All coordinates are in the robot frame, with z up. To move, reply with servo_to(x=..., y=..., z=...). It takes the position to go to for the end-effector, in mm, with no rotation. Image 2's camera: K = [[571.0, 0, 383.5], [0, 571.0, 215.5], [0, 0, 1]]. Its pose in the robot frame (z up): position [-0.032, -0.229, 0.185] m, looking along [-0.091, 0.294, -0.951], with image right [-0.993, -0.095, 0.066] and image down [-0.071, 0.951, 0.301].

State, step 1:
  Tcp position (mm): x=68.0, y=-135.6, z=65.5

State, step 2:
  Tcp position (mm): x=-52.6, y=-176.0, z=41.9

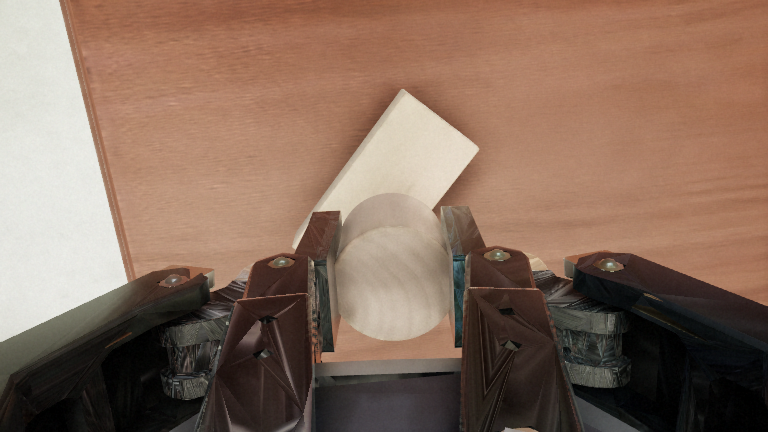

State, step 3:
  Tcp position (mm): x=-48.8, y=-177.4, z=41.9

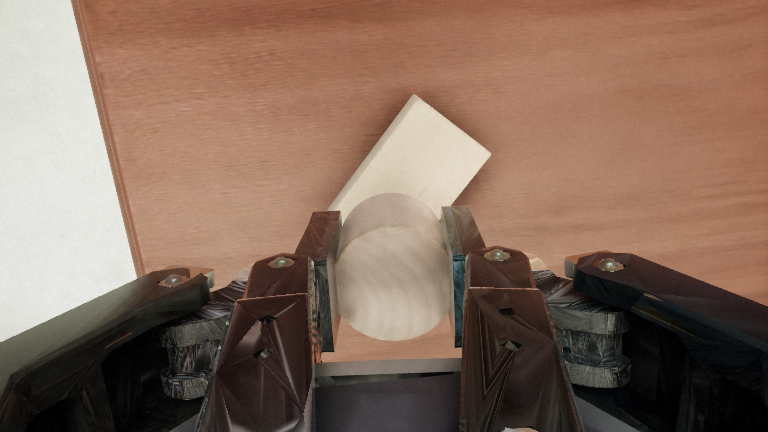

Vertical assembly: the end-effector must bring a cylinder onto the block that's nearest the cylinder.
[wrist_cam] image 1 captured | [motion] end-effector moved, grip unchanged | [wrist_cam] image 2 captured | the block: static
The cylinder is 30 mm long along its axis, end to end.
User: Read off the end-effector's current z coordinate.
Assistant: 41.9
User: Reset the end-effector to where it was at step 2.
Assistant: servo_to(x=-52.6, y=-176.0, z=41.9)
